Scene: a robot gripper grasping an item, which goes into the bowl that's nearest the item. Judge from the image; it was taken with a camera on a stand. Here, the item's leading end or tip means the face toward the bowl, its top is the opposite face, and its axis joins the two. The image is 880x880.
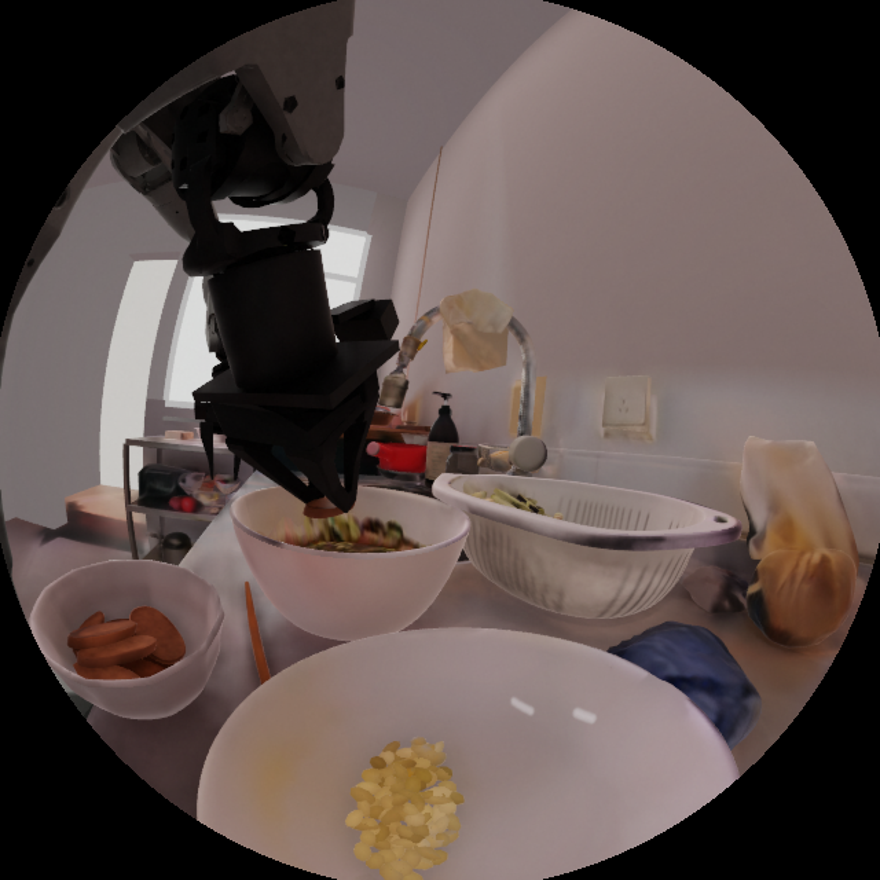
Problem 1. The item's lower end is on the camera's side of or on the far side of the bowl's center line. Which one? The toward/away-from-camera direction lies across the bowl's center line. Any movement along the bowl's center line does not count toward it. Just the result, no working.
camera's side

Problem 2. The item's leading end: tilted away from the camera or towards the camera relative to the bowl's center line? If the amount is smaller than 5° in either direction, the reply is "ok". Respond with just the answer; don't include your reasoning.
ok

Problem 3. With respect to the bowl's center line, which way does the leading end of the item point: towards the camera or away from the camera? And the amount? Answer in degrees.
towards, 1°
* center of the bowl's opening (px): [350, 508]
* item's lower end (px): [330, 510]
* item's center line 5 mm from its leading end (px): [330, 502]
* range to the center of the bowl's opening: 23.6 cm
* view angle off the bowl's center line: 75°
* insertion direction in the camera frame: [-0.09, 1.00, 0.02]
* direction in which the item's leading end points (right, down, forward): [-0.09, 1.00, 0.00]
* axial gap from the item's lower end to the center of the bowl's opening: 3.1 mm
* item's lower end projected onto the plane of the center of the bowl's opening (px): [329, 514]
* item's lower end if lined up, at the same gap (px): [350, 504]
